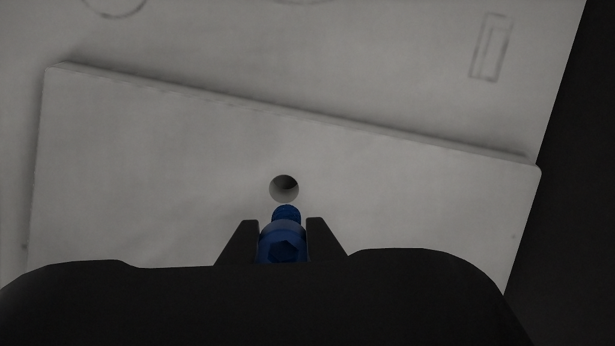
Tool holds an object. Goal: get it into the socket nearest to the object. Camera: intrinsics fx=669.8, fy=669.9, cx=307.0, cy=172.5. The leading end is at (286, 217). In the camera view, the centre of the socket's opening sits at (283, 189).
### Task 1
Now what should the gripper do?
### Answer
Swing the object's rear end 2 degrees away from the camera, pivoting on its leading end. Shift the object 2 mm left and 2 mm toward the camera. Then push it straight in.
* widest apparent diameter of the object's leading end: 30 px
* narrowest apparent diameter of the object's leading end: 28 px
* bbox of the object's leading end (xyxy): [272, 203, 301, 231]
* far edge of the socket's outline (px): (281, 203)
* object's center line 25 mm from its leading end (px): (283, 249)
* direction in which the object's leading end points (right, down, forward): [0.00, -0.24, 0.97]
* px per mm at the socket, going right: 3.3
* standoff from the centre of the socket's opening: 18 mm
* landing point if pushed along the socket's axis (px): (289, 197)
